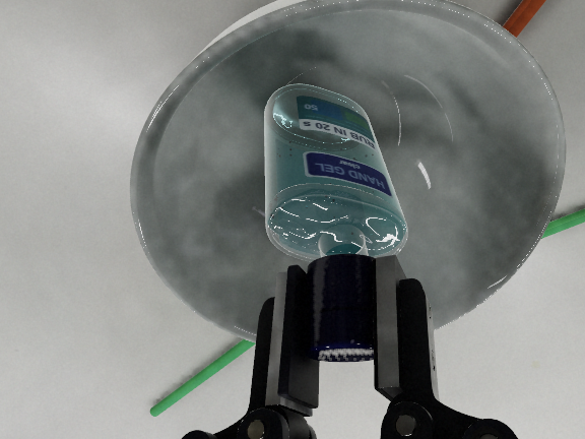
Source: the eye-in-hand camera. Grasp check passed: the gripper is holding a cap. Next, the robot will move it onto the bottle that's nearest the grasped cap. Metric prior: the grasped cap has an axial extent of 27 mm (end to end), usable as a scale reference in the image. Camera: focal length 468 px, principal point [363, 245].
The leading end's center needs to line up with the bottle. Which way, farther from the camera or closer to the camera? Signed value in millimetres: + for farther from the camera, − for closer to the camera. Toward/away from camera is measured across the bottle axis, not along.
2
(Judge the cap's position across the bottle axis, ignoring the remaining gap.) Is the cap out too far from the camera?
No
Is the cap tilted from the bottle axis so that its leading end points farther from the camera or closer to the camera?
Closer
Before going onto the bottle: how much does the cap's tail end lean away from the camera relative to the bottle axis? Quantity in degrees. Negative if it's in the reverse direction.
24
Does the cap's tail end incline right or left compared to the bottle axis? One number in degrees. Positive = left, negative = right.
9
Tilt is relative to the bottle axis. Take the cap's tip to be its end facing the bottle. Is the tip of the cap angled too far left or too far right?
Too far right
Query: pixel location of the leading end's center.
[346, 267]
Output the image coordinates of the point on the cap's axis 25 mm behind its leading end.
[347, 350]
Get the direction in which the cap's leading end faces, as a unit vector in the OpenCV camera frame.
[-0.02, -0.92, 0.39]
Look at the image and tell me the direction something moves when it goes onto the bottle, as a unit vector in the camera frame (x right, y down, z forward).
[-0.16, -0.67, 0.73]
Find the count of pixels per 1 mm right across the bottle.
3.0
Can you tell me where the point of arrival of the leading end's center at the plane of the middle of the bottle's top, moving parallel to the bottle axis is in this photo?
[340, 237]
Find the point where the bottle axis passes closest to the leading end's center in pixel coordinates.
[347, 273]
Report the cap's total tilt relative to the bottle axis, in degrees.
25°
